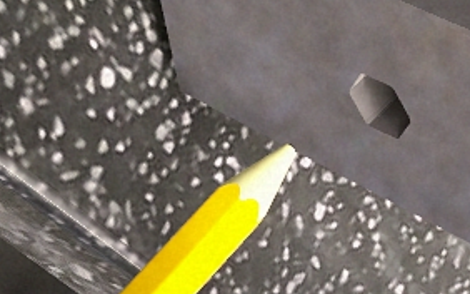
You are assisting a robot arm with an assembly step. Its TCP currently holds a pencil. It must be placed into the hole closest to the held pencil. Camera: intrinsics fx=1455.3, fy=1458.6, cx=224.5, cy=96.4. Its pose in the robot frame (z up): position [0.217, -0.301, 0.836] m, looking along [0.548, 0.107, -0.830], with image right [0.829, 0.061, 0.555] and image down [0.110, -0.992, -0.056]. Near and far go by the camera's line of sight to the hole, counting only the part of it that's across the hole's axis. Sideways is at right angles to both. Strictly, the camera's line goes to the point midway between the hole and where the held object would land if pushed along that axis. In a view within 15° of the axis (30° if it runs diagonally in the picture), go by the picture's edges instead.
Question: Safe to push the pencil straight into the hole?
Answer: Not yet. Tilt the pencil's back end 5° toward the top of the picture and 8° nearer to the camera, pivoting on its leading end. Shift the pencil 4 mm toward the bottom of the picture. Then guide it straight in.
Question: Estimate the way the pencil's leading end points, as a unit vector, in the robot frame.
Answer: [0.66, 0.74, 0.09]
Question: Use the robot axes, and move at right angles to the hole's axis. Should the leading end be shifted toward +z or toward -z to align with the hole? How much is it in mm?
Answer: +z, 1 mm
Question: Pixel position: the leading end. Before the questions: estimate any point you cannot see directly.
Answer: [292, 147]
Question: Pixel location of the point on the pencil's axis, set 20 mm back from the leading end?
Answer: [193, 254]
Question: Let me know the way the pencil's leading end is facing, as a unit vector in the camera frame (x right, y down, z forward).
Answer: [0.64, -0.67, 0.37]
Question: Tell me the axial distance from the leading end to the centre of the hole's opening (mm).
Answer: 15 mm
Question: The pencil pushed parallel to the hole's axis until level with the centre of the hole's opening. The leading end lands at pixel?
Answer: [361, 84]
